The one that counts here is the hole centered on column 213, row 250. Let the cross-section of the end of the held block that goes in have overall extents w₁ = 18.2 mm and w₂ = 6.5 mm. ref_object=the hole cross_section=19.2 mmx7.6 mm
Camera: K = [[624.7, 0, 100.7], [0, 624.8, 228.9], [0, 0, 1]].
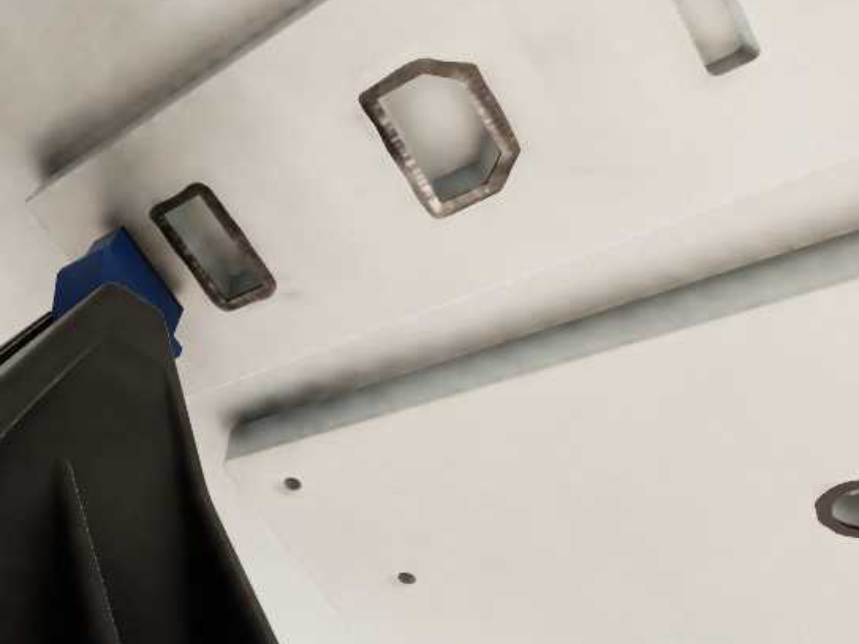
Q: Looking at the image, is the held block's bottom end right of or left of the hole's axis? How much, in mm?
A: 10 mm left

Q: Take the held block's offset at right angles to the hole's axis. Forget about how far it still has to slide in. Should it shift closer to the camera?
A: Yes

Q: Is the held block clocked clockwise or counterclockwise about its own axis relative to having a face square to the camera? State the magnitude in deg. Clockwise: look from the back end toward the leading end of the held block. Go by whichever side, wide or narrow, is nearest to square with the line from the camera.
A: 31° clockwise

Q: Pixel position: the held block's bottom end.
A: (139, 275)

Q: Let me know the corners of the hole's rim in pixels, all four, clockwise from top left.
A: (161, 215), (199, 193), (264, 285), (225, 302)

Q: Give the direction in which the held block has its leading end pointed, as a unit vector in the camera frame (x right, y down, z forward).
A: [0.32, -0.45, 0.83]

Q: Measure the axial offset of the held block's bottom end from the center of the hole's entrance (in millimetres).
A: 3

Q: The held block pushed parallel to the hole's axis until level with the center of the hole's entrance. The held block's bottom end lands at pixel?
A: (142, 267)
